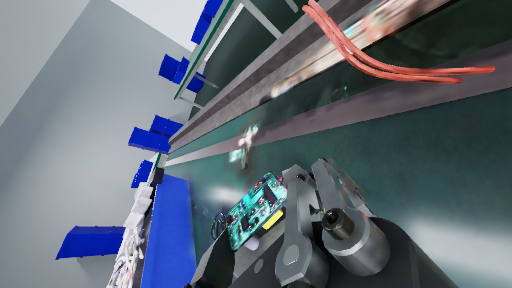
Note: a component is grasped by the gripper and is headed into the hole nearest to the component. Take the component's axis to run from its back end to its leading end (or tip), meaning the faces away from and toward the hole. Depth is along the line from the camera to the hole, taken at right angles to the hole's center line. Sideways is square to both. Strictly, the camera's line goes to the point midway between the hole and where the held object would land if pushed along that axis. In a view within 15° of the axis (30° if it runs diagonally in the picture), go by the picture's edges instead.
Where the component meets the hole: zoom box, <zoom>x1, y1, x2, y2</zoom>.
<zoom>200, 138, 350, 288</zoom>
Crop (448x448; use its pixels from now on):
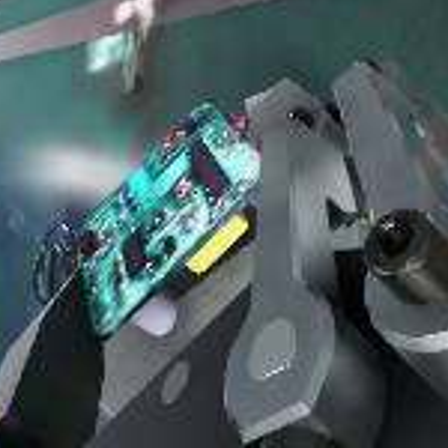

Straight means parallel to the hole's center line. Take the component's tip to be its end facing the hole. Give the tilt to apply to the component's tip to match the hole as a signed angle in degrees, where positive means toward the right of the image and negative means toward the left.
-8°

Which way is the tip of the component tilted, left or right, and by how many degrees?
Right, 8 degrees

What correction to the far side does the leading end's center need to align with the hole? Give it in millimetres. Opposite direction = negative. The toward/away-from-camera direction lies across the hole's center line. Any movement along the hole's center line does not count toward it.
+11.3

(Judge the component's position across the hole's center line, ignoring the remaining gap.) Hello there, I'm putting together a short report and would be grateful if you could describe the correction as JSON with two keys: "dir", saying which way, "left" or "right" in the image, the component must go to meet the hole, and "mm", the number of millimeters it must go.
{"dir": "left", "mm": 1.6}

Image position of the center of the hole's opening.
(199, 235)

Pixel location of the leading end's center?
(209, 237)

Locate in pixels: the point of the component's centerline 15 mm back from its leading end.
(176, 213)

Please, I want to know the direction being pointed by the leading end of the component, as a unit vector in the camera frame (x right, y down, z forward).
[0.66, 0.64, 0.39]

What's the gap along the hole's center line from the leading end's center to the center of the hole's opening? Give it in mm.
7.2 mm

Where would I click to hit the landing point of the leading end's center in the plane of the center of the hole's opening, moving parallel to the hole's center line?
(221, 251)

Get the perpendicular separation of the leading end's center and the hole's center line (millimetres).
11.4 mm
